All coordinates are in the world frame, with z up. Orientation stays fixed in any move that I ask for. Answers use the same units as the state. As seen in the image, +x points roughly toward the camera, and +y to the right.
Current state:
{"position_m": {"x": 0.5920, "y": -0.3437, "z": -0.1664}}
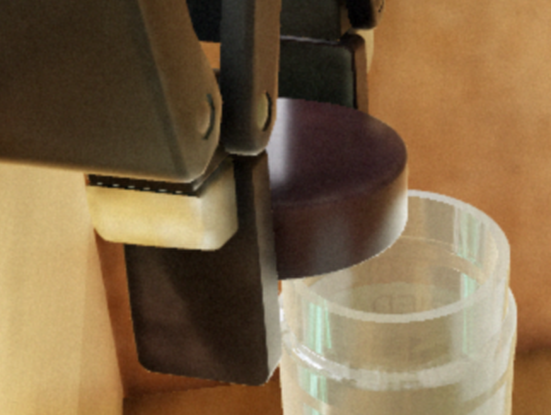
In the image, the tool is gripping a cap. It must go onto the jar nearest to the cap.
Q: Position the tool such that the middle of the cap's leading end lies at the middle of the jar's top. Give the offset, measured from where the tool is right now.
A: {"x": 0.0029, "y": 0.0199, "z": -0.0058}
